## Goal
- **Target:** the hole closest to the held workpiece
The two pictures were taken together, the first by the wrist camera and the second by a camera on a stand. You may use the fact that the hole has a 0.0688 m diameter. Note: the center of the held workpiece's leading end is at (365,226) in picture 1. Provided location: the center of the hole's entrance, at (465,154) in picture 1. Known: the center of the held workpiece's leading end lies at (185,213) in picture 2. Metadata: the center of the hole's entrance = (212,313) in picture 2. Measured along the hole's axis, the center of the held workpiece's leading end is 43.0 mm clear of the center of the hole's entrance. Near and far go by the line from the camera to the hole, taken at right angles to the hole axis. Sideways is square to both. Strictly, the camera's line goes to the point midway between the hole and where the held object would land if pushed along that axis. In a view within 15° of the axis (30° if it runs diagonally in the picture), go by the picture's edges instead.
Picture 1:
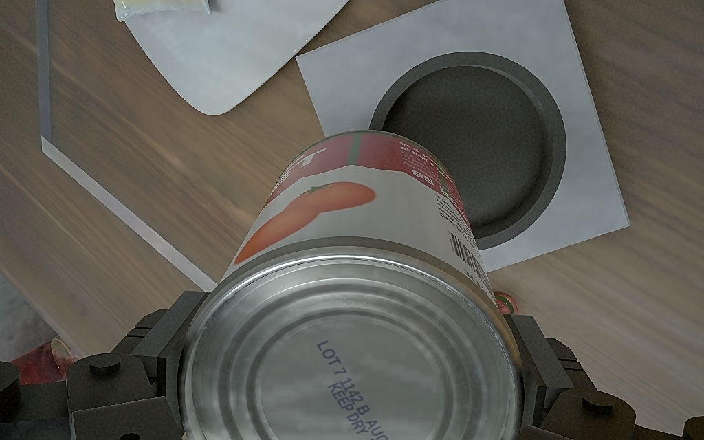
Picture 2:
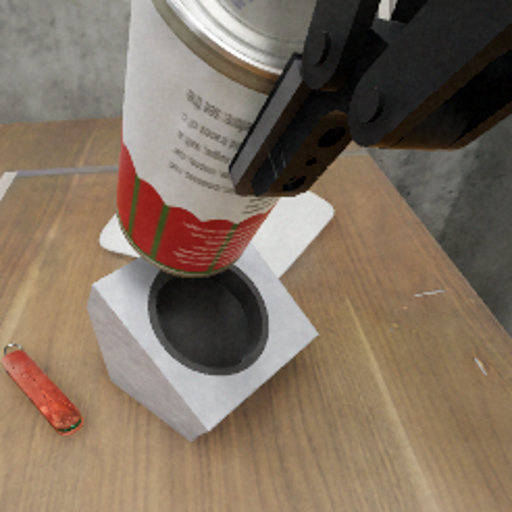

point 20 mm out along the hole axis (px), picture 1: (470,160)
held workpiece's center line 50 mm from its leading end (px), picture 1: (359,291)
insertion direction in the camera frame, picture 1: [0.07, -0.20, 0.98]
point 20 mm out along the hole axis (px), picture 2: (226,298)
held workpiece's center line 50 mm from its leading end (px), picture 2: (215,130)
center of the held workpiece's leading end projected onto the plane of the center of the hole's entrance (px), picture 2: (161,261)
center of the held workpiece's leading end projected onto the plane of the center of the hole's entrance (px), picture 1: (371,203)

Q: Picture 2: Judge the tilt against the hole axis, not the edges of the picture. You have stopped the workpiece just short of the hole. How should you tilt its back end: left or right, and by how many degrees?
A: Right, 4°

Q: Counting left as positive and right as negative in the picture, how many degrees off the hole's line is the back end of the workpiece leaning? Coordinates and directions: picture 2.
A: 4°

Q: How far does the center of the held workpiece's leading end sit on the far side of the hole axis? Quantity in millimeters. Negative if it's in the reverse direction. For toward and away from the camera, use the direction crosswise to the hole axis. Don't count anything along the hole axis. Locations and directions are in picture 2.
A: 7.0

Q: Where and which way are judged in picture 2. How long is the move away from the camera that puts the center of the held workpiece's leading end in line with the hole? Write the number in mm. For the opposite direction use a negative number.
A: -7.0

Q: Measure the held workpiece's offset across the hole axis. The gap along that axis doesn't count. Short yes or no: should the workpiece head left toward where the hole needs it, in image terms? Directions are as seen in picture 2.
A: No

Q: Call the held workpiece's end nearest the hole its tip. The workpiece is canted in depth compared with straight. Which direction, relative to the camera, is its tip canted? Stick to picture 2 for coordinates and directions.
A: Away from the camera

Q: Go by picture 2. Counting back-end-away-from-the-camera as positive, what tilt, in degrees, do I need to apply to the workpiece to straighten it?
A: 7 degrees
